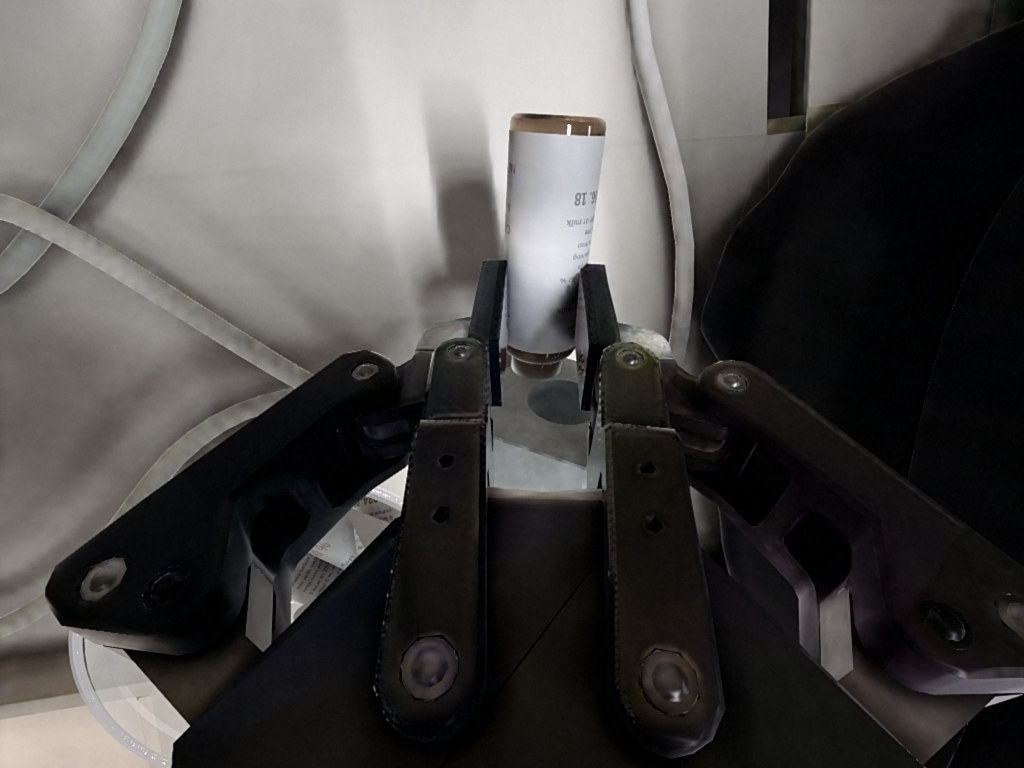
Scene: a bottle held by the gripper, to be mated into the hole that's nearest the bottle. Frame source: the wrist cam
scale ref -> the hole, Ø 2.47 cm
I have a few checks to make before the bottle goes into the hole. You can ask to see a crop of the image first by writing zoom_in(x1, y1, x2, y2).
zoom_in(290, 80, 800, 590)
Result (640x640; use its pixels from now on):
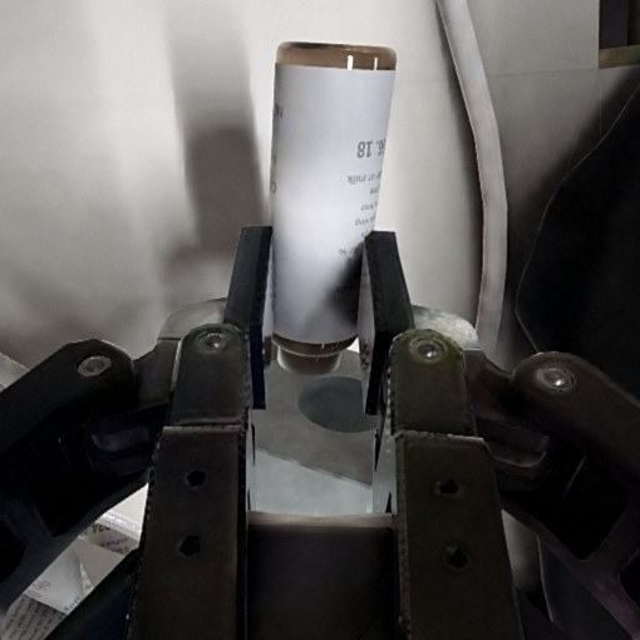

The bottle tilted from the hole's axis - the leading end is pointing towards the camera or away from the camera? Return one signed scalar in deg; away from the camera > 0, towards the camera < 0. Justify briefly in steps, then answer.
Leading end at (308, 360)
50 mm back along its center line: (327, 153)
If it were straight, that would be at (329, 157)
The difference has a component of 4.5 px away from the camera
At about 1.19 px/mm, that's 4.5 / 1.19 = 3.8 mm
Its back end leans asin(3.8 / 50) = 4° that way, so its leading end points towards the camera
=> -4

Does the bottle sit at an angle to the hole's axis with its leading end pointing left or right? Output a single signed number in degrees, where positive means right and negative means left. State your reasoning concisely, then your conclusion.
Leading end at (308, 360)
50 mm back along its center line: (327, 153)
If it were straight, that would be at (329, 157)
The difference has a component of 3.0 px left
At about 4.78 px/mm, that's 3.0 / 4.78 = 0.6 mm
Its back end leans asin(0.6 / 50) = 1° that way, so its leading end points right
=> 1

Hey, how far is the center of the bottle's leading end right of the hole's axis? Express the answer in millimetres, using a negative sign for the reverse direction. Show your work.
Leading end at (308, 360), hole at (343, 402)
Gap along the axis ≈ 11.8 mm
Pushed straight in, it lands at (305, 397)
Its miss has a component of 38.8 px left
Scale that way ≈ 3.75 px/mm
Offset = 38.8 / 3.75 = 10.3 mm
=> -10.3

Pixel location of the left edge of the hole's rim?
(297, 396)

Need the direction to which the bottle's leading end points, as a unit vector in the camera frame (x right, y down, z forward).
[-0.05, 0.86, 0.51]

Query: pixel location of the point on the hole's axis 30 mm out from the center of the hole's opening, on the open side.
(358, 301)

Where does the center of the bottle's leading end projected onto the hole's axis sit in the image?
(348, 365)

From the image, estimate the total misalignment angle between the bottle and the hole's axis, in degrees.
4
